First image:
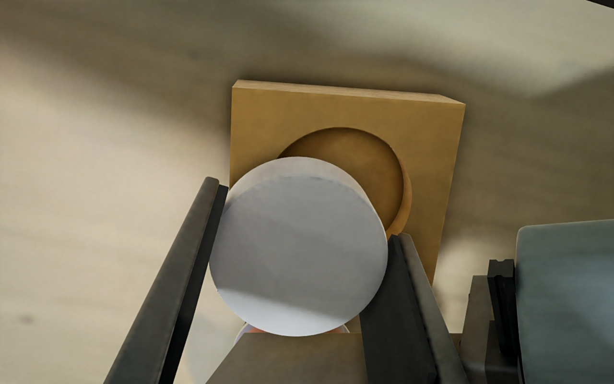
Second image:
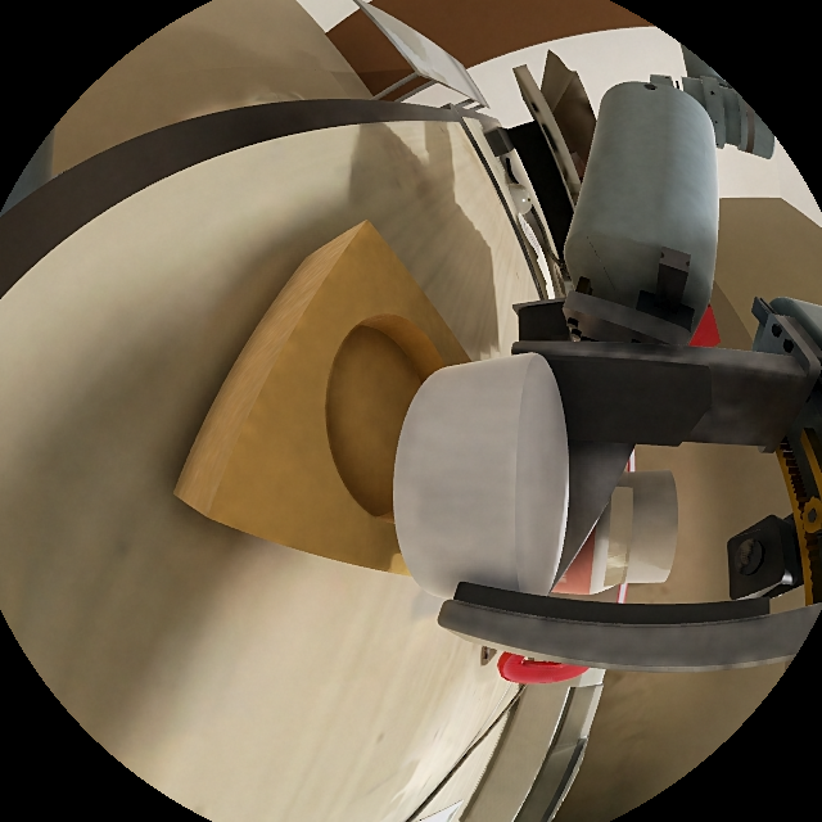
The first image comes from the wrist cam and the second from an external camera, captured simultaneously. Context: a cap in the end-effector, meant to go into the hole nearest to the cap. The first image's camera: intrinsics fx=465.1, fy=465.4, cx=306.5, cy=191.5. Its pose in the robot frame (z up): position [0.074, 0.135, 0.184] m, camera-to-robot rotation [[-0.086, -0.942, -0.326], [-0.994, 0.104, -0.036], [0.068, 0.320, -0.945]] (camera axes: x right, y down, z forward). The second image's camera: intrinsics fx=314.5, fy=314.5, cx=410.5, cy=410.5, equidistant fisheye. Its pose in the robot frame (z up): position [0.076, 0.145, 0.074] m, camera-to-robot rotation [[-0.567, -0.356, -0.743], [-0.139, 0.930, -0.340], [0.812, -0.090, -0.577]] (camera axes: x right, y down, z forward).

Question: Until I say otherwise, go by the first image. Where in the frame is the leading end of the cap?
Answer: (296, 233)
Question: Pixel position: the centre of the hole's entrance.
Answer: (337, 201)
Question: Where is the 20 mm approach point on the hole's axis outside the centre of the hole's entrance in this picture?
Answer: (345, 223)
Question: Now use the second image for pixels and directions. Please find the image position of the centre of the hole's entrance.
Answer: (408, 417)
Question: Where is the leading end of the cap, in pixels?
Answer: (466, 482)
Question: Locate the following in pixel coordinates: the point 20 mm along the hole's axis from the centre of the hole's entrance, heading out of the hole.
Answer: (479, 409)
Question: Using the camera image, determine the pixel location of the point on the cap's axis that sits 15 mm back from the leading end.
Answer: (531, 483)
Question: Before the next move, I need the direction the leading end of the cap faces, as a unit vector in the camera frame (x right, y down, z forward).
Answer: [-0.81, 0.09, 0.58]
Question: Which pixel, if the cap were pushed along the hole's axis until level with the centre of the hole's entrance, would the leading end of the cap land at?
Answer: (407, 480)
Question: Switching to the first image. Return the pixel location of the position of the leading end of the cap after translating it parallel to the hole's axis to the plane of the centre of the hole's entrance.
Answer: (294, 215)
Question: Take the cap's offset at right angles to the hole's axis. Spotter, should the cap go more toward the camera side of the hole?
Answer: Yes
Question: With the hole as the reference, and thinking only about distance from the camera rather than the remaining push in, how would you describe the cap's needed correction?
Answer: Closer to the camera
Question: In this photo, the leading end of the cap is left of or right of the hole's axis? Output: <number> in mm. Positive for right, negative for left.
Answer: -16.3
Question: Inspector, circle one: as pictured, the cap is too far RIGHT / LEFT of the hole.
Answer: Left
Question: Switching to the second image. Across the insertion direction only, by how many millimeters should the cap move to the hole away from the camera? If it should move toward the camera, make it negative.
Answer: +1.2 mm
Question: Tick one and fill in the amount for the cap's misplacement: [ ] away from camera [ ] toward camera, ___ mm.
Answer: Toward camera, 1.2 mm
